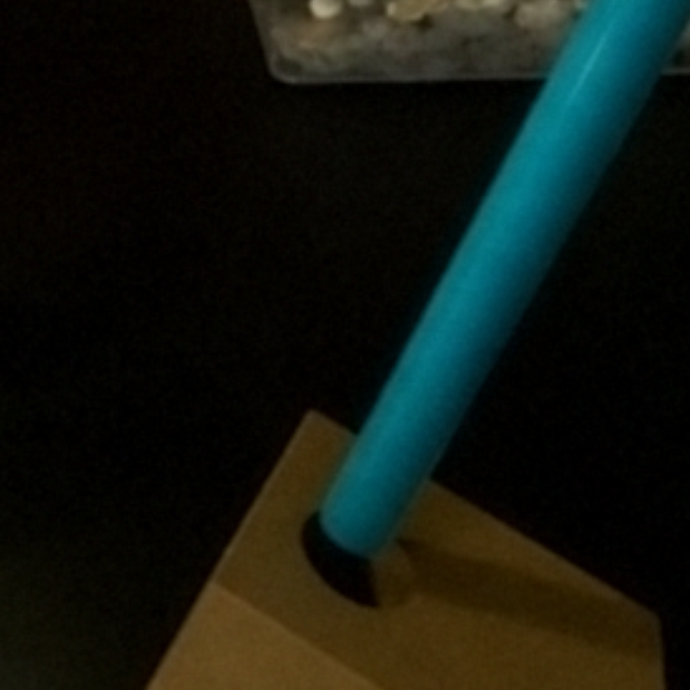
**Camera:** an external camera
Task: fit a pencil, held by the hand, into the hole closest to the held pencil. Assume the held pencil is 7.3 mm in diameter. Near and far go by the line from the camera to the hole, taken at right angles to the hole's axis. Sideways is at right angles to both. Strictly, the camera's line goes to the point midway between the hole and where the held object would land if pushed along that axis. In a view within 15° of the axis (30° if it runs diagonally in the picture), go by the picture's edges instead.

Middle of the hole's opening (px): [357, 556]
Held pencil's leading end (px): [351, 533]
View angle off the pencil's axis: 55.8°
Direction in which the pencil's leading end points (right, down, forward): [-0.35, 0.85, 0.39]
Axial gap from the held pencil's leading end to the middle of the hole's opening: 1.4 mm
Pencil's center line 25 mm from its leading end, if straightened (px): [477, 339]
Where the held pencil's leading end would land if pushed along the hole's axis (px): [344, 543]
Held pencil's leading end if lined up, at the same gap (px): [363, 547]
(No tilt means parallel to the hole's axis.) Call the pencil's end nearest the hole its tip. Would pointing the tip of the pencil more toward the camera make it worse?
Yes
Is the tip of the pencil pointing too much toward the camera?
Yes
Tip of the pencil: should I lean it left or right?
Left.
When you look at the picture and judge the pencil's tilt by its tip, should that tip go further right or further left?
The tip should go further left.
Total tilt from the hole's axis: 4.4°
